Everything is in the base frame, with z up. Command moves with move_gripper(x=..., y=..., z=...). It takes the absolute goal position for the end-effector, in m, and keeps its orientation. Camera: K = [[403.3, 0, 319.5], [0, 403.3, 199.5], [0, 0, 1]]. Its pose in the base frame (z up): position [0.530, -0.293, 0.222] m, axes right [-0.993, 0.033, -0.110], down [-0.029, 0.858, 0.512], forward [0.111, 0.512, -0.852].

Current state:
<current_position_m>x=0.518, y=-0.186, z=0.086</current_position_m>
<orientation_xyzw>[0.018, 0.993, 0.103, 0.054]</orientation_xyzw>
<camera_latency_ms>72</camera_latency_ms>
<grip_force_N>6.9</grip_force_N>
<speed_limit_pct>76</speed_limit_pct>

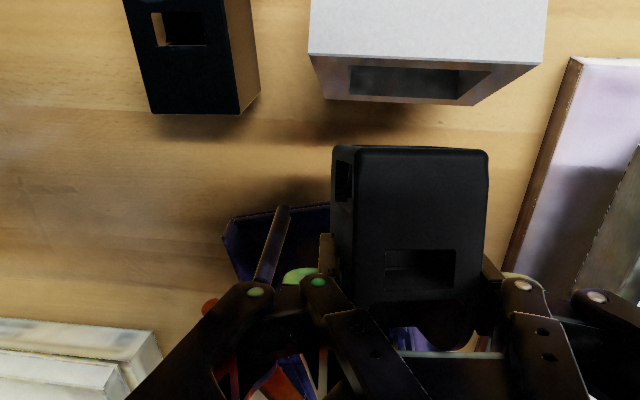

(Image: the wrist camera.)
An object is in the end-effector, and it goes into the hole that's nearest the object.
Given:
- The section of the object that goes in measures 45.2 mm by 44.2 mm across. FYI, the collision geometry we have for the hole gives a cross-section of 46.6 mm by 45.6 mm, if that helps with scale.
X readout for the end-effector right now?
0.518 m
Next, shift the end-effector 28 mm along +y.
move_gripper(x=0.518, y=-0.158, z=0.086)
